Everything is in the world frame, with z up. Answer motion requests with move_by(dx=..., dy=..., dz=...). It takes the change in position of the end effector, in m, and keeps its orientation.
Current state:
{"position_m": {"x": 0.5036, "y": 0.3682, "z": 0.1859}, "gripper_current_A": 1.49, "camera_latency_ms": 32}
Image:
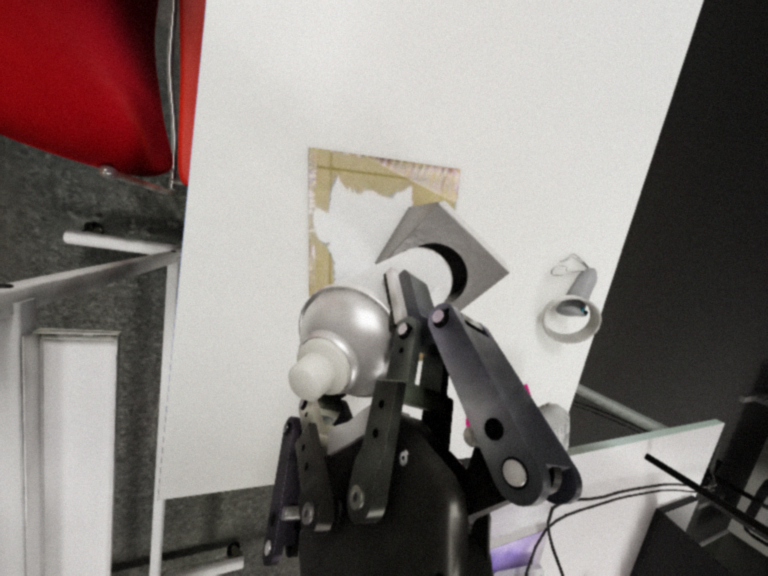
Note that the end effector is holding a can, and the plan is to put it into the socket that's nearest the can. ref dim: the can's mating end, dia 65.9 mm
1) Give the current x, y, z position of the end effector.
{"x": 0.5036, "y": 0.3682, "z": 0.1859}
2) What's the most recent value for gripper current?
1.49 A
